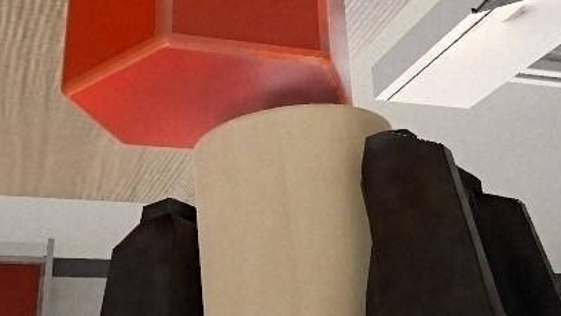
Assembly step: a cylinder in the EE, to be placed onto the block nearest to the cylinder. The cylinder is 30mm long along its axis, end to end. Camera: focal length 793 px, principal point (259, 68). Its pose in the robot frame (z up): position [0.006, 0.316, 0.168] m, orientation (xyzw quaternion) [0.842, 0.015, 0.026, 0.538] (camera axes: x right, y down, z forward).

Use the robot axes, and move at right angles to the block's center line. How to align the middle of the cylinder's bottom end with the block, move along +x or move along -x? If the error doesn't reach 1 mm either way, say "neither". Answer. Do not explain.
-x

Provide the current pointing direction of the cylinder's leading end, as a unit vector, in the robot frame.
[-0.08, -0.01, -1.00]

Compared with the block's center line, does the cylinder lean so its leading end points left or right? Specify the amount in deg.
4° left

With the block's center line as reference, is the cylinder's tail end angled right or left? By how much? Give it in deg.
4° right

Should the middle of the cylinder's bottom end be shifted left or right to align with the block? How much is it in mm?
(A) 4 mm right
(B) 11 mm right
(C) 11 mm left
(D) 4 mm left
C

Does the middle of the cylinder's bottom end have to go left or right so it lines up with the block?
Left

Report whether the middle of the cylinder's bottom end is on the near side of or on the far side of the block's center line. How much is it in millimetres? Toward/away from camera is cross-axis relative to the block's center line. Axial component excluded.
1 mm to the near side

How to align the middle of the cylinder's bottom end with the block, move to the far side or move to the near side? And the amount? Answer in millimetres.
1 mm to the far side

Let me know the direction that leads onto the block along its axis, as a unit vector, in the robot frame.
[0.00, 0.00, -1.00]
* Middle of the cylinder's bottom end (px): (292, 142)
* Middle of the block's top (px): (214, 108)
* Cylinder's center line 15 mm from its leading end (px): (305, 246)
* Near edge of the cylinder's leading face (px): (296, 103)
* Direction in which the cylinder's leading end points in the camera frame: [-0.11, -0.90, 0.43]
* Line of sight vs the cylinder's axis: 70°
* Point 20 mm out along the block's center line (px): (215, 246)
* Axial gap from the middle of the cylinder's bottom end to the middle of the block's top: 6 mm
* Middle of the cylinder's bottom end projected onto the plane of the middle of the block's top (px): (290, 105)
